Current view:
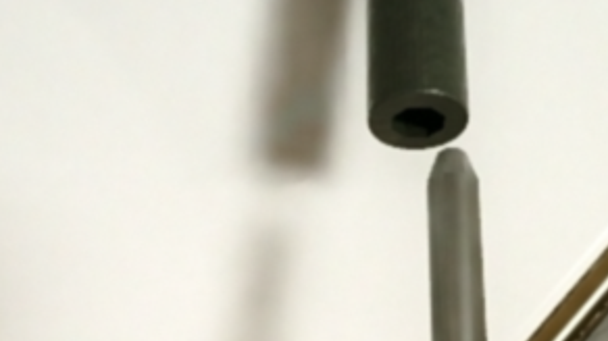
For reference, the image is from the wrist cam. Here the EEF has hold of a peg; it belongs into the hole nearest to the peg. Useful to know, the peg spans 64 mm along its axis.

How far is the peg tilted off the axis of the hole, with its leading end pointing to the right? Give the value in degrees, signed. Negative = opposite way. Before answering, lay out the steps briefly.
Leading end at (450, 153)
20 mm back along its center line: (456, 285)
If it were straight, that would be at (456, 286)
The difference has a component of 0.3 px to the left
At about 7.54 px/mm, that's 0.3 / 7.54 = 0.0 mm
Its tail end leans asin(0.0 / 20) = 0° that way
Final answer: 0

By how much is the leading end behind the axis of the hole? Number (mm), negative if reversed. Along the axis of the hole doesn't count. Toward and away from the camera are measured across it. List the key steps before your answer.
Leading end at (450, 153), hole at (418, 122)
Gap along the axis ≈ 10.4 mm
Pushed straight in, it lands at (448, 89)
Its miss has a component of 31.2 px toward the viewer
Scale that way ≈ 3.93 px/mm
Offset = 31.2 / 3.93 = 7.9 mm
Final answer: -7.9

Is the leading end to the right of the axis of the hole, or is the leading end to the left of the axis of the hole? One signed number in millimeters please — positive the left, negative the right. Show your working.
Leading end at (450, 153), hole at (418, 122)
Gap along the axis ≈ 10.4 mm
Pushed straight in, it lands at (448, 89)
Its miss has a component of 31.3 px to the right
Scale that way ≈ 6.76 px/mm
Offset = 31.3 / 6.76 = 4.6 mm
Final answer: -4.6

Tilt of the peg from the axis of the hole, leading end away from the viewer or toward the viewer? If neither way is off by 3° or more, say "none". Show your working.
Leading end at (450, 153)
20 mm back along its center line: (456, 285)
If it were straight, that would be at (456, 286)
The difference has a component of 1.4 px toward the viewer
At about 2.83 px/mm, that's 1.4 / 2.83 = 0.5 mm
Its tail end leans asin(0.5 / 20) = 1° that way, so its leading end points away from the viewer
Final answer: none

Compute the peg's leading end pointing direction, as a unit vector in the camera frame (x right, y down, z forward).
[-0.01, -0.95, 0.30]

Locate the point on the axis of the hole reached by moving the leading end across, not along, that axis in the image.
(420, 183)
